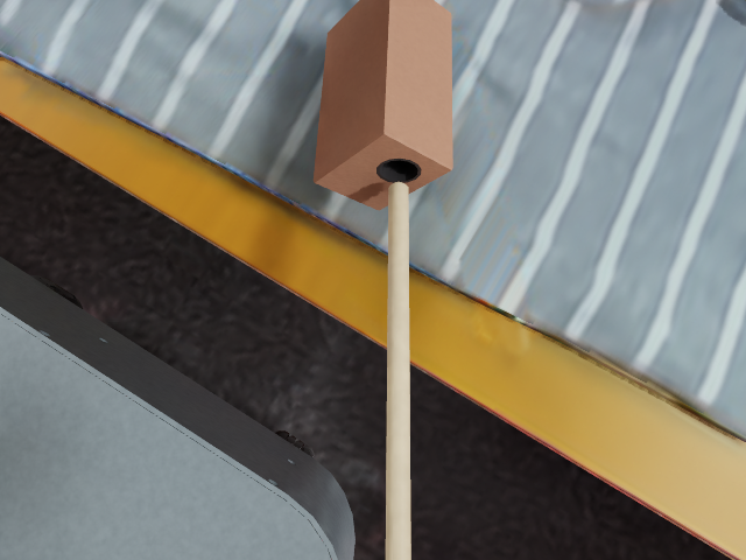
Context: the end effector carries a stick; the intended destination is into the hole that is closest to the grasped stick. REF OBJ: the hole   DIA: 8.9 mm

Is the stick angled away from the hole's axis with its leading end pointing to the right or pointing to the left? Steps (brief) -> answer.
Leading end at (398, 184)
50 mm back along its center line: (398, 404)
If it were straight, that would be at (391, 404)
The difference has a component of 6.8 px to the right
At about 5.1 px/mm, that's 6.8 / 5.1 = 1.3 mm
Its back end leans asin(1.3 / 50) = 1° that way, so its leading end points to the left
Answer: Left
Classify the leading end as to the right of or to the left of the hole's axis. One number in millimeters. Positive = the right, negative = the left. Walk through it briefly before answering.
Leading end at (398, 184), hole at (398, 171)
Gap along the axis ≈ 2.6 mm
Pushed straight in, it lands at (398, 175)
Its miss has a component of 0.2 px to the right
Scale that way ≈ 4.36 px/mm
Offset = 0.2 / 4.36 = 0.0 mm
Answer: 0.0
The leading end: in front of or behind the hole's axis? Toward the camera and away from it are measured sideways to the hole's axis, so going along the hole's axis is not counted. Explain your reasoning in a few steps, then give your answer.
Leading end at (398, 184), hole at (398, 171)
Gap along the axis ≈ 2.6 mm
Pushed straight in, it lands at (398, 175)
Its miss has a component of 3.7 px away from the viewer
Scale that way ≈ 2.37 px/mm
Offset = 3.7 / 2.37 = 1.6 mm
Answer: Behind
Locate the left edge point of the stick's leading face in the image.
(388, 184)
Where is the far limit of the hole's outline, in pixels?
(398, 181)
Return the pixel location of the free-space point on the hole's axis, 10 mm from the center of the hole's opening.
(397, 210)
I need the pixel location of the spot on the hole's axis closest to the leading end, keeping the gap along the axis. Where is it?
(398, 181)
